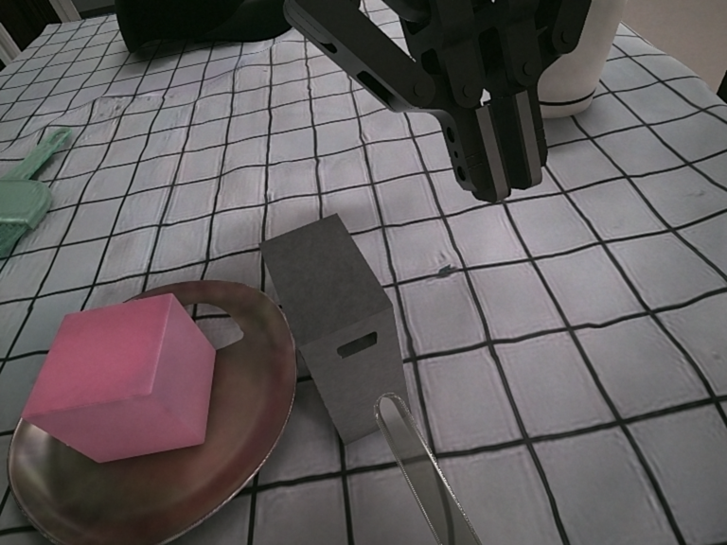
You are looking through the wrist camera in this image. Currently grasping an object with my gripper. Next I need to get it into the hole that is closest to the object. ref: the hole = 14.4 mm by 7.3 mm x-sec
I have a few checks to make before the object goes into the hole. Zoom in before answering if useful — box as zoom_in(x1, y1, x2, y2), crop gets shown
zoom_in(240, 305, 480, 545)
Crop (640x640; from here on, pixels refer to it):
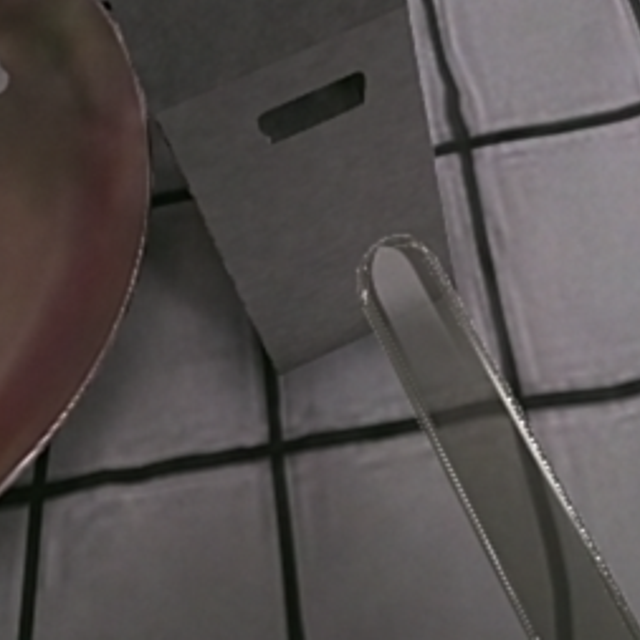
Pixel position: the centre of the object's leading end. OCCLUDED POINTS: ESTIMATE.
(381, 245)
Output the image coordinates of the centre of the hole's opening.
(314, 108)
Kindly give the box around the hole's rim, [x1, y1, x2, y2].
[257, 71, 365, 142]
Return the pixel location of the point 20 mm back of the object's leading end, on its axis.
(459, 392)
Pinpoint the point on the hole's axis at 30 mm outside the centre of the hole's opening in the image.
(419, 319)
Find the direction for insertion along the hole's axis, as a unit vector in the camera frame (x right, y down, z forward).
[-0.38, -0.65, 0.66]
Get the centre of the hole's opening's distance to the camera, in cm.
15.1 cm
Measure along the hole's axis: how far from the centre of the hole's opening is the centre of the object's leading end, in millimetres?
15.4 mm
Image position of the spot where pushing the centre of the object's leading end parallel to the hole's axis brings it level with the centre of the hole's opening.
(332, 147)
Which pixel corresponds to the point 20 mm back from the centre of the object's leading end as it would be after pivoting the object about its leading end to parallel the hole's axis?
(456, 396)
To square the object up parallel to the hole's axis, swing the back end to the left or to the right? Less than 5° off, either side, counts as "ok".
ok
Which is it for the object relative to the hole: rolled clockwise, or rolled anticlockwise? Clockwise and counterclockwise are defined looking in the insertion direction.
Anticlockwise
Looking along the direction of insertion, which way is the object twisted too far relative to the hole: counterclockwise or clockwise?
counterclockwise
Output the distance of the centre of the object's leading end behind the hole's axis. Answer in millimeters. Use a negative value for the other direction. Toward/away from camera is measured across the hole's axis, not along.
10.0
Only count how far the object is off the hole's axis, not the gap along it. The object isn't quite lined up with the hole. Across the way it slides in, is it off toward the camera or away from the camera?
away
